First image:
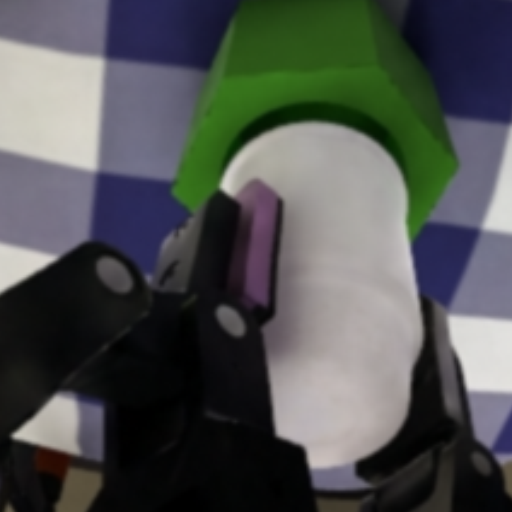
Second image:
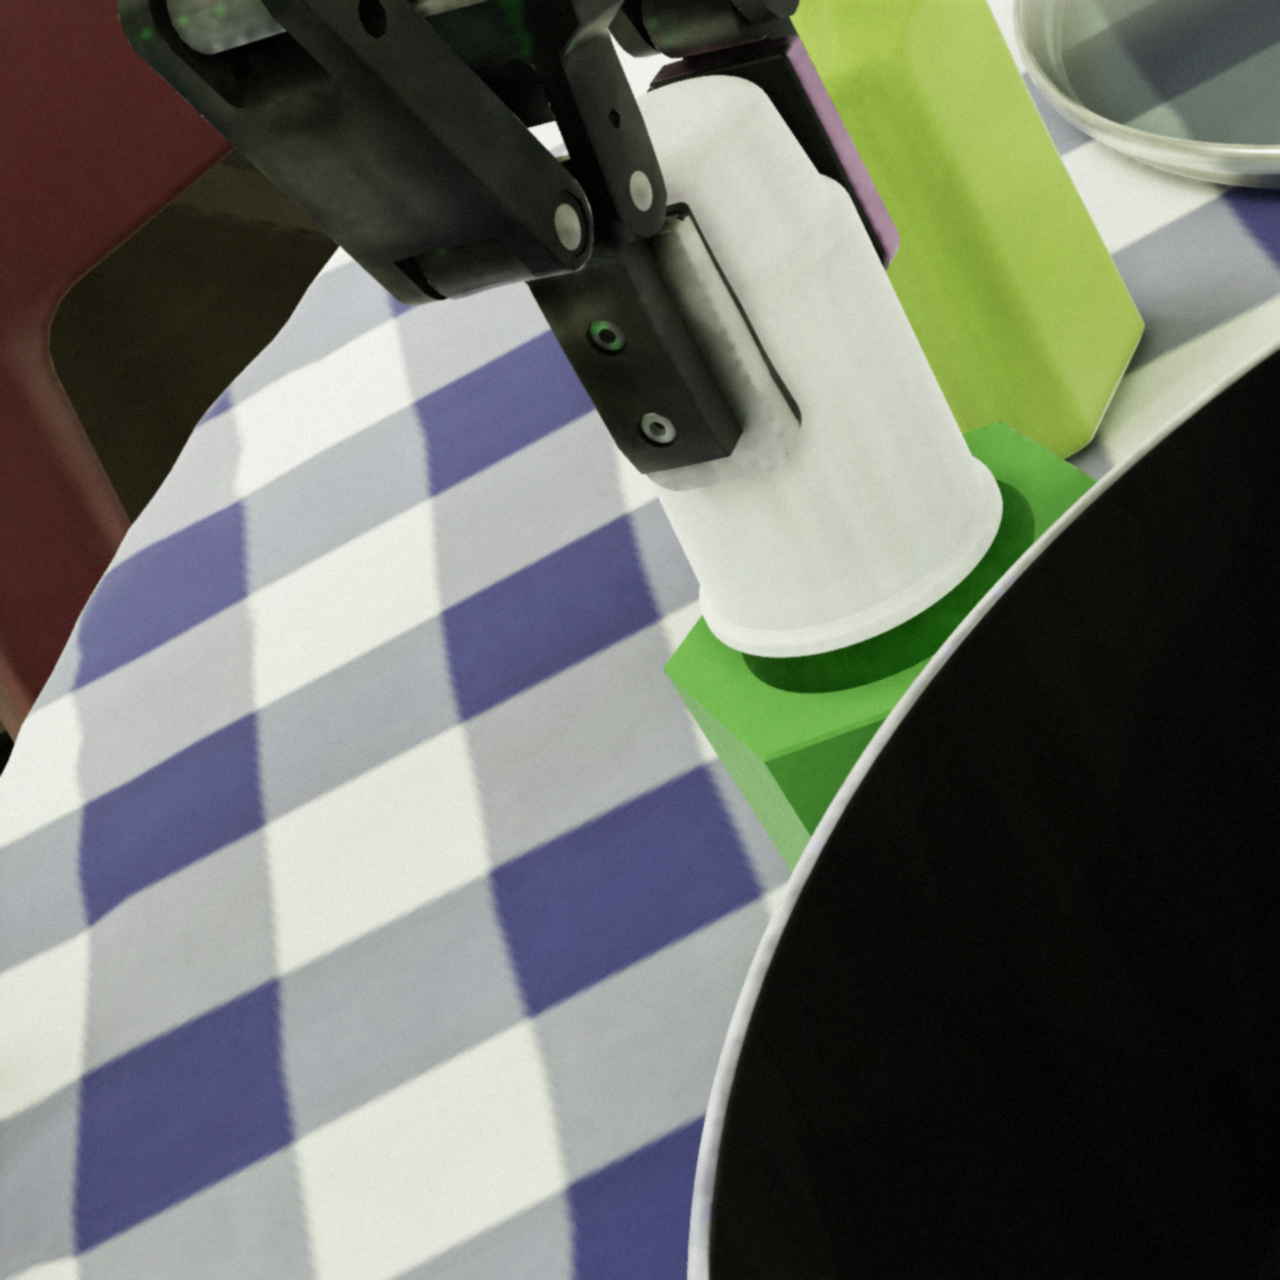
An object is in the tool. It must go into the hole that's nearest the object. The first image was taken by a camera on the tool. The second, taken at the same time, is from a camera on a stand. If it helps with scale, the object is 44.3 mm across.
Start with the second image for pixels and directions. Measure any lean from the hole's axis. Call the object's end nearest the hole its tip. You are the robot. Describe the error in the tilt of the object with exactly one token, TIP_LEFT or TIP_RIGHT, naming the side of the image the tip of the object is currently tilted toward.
TIP_LEFT

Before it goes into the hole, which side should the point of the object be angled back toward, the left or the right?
It should be angled back toward the right.

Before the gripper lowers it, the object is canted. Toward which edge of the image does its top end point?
Right

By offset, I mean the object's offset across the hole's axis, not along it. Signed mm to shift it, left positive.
-2 mm

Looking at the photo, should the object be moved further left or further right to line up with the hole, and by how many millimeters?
Further right, 2 mm
